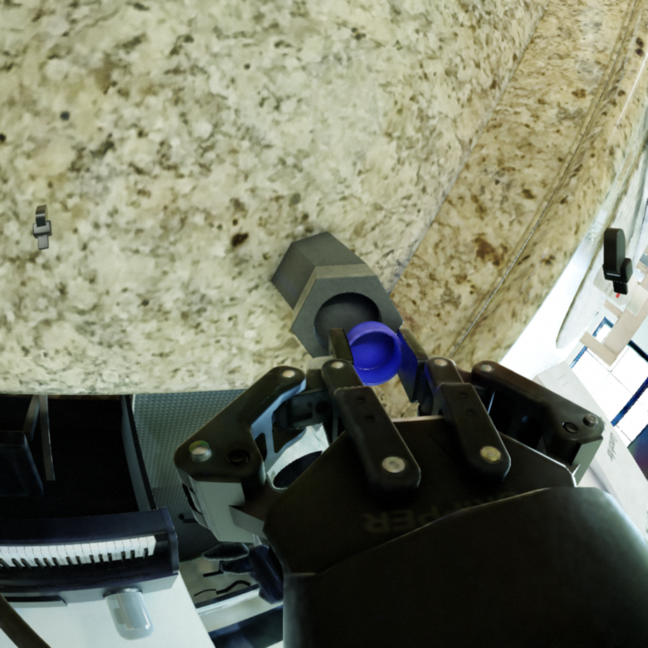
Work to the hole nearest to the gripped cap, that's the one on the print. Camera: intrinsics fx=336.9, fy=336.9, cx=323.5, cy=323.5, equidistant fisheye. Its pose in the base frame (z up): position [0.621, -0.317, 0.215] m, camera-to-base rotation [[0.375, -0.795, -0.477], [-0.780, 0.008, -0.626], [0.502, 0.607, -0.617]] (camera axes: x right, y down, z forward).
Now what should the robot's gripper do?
Swing the gripped cap's rear end 2.7° to the far side, pivoting on its leading end. Shift the gripped cap 6.5 mm left and 12.7 mm to the near side. Then guide it straight in.
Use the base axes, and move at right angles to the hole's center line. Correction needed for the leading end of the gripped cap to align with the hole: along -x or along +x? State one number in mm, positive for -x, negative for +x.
-5.2
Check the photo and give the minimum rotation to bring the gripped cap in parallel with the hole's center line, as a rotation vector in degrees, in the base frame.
[1, -3, 2]
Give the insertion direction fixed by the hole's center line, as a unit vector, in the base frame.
[-0.17, -0.56, -0.81]
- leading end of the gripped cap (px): (368, 346)
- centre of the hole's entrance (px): (348, 325)
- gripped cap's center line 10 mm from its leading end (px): (372, 353)
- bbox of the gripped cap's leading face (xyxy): [341, 320, 394, 370]
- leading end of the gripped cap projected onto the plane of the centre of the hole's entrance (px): (367, 342)
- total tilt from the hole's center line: 3.1°
